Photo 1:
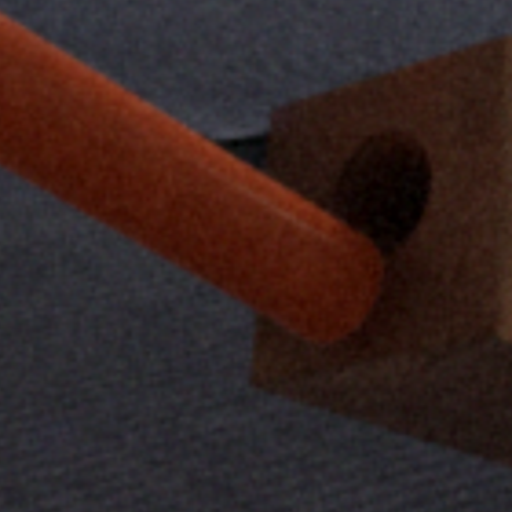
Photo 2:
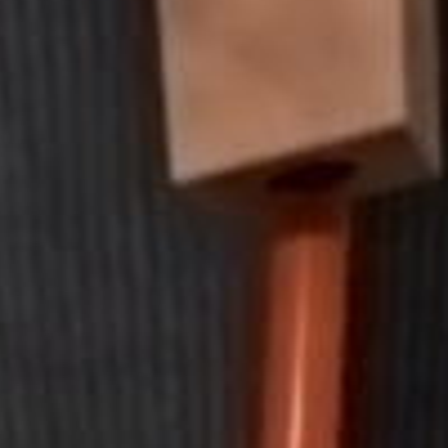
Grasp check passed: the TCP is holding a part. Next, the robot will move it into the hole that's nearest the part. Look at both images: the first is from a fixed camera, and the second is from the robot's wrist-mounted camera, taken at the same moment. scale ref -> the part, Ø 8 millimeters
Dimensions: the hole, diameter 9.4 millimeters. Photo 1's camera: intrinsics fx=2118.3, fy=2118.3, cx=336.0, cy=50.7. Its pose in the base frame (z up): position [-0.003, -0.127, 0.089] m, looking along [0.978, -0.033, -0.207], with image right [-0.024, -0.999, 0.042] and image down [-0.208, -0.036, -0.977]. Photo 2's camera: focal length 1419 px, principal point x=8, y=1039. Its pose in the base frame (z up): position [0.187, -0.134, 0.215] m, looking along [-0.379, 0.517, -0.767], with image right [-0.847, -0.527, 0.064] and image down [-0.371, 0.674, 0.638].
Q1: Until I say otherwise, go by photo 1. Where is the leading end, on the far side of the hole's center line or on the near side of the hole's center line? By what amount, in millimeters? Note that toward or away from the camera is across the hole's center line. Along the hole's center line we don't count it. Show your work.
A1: Photo 1: leading end at x=342, y=291, hole at x=380, y=193
Photo 2: leading end at x=310, y=211, hole at x=311, y=177
Let g be the gap along the axis, d the offset away from photo 1's camera, and s the offset downward in photo 1
s ≈ 7.2 mm
In photo 1 it looks -0.1 mm out along the axis: 0.73 g + 0.68 d - 0.02 s = -0.1
In photo 2 it looks -0.3 mm across the axis (right is positive): -0.97 d - 0.22 s = -0.3
Solving: g = 1.3 mm, d = -1.3 mm
So: Near side, 1.3 mm
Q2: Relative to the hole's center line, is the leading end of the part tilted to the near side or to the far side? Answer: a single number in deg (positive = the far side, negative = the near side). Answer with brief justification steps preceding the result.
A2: If it were straight, the part would be seen about 47° from end-on
It's seen about 55° from end-on
Its back end leans 55 - 47 = 8° to the far side, so its leading end points to the near side
So: -8
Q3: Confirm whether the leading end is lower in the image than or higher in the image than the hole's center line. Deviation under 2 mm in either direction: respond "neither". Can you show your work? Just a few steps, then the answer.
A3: Leading end at x=342, y=291, hole at x=380, y=193
Gap along the axis ≈ 1.3 mm
Pushed straight in, it lands at x=355, y=296
Its miss has a component of 104.3 px toward the bottom of the picture
Scale that way ≈ 14.54 px/mm
Offset = 104.3 / 14.54 = 7.2 mm
So: Lower
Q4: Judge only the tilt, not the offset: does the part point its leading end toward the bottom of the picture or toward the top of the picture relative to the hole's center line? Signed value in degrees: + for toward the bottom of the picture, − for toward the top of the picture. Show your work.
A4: Leading end at x=342, y=291
20 mm back along its center line: x=118, y=159
If it were straight, that would be at x=120, y=211
The difference has a component of 46.9 px toward the top of the picture
At about 16.02 px/mm, that's 46.9 / 16.02 = 2.9 mm
Its back end leans asin(2.9 / 20) = 8° that way, so its leading end points toward the bottom of the picture
So: 8
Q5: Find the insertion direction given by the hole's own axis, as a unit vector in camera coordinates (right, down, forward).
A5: [0.69, 0.32, 0.65]
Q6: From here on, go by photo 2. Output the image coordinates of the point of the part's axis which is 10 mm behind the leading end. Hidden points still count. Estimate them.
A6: x=306, y=308
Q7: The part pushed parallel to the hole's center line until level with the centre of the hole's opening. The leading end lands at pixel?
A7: x=310, y=197
